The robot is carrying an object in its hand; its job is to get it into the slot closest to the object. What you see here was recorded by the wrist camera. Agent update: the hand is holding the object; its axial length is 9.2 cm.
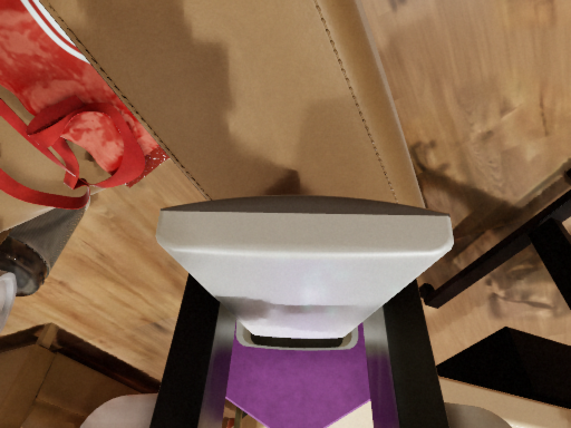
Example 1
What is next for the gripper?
Tilt the object's back end 3.1° down in the image, pivoting on its leading end. Then push it straight in.
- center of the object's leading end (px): [298, 326]
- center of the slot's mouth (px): [296, 328]
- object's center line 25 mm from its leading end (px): [298, 315]
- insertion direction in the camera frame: [0.03, 0.34, 0.94]
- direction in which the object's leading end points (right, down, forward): [0.03, 0.39, 0.92]
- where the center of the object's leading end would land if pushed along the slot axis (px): [298, 327]
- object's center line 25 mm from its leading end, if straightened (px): [298, 320]
